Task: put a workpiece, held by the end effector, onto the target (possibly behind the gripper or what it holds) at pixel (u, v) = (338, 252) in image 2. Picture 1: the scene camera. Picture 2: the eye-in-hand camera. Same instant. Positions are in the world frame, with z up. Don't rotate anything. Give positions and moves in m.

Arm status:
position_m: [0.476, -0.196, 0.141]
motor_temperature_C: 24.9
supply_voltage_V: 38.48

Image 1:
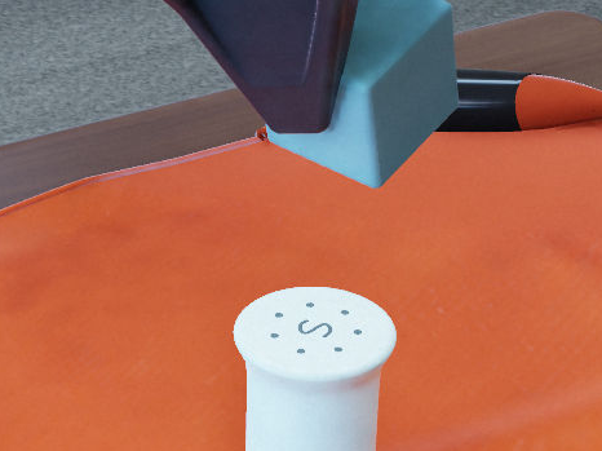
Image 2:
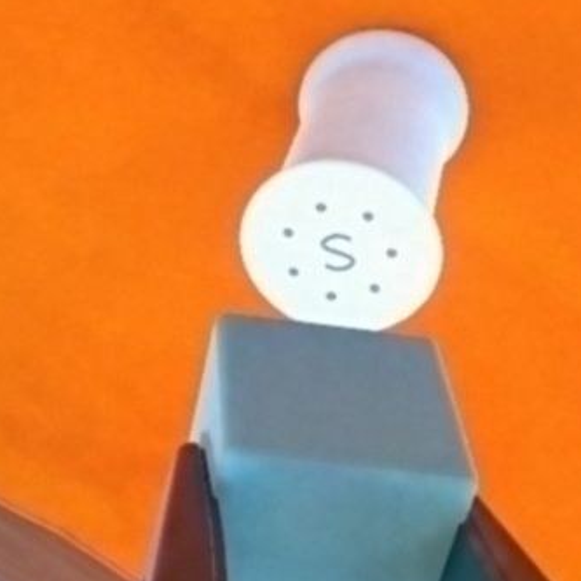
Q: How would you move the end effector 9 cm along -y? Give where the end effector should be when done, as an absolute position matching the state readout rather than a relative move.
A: [0.476, -0.286, 0.141]
